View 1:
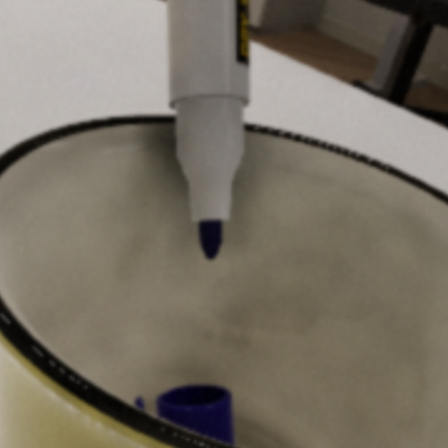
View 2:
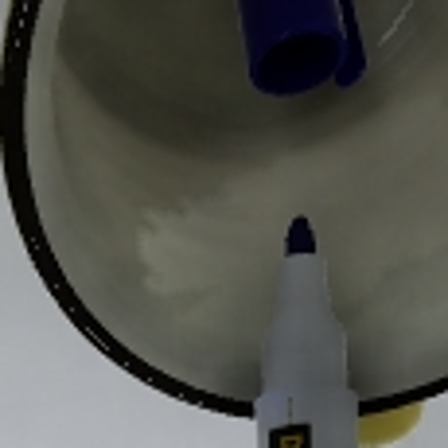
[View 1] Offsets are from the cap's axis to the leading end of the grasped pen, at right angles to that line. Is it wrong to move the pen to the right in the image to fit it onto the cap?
Yes
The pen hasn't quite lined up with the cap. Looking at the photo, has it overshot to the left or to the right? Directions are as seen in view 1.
It has overshot to the right.
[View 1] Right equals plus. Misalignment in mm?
6 mm
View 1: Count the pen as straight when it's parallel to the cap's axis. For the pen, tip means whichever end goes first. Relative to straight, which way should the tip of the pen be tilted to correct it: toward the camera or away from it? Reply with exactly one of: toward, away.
away
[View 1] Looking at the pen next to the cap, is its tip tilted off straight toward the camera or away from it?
Its tip is tilted off toward the camera.
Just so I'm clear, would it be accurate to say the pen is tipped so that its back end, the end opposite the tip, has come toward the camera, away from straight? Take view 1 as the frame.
No
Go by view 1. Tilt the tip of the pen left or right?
Right
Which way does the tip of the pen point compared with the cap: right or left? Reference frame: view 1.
Left
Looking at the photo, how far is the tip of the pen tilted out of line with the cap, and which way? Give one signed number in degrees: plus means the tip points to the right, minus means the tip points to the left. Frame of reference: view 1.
-4°
